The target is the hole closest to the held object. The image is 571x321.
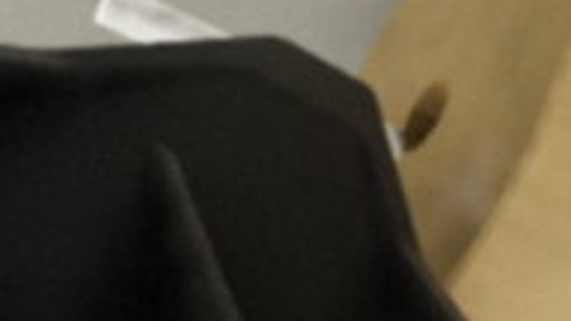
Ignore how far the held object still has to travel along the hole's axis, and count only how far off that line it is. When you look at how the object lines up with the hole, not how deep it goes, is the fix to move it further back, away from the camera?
Yes
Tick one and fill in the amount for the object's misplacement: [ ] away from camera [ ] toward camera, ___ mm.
Toward camera, 9.7 mm
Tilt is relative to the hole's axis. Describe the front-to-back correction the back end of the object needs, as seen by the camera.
Leaning away from the camera
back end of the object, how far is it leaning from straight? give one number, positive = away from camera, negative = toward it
-2.6°
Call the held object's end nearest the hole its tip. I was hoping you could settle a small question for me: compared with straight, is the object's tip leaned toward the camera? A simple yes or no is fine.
No
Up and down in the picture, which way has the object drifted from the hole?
Down
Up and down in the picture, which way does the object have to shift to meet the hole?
Up
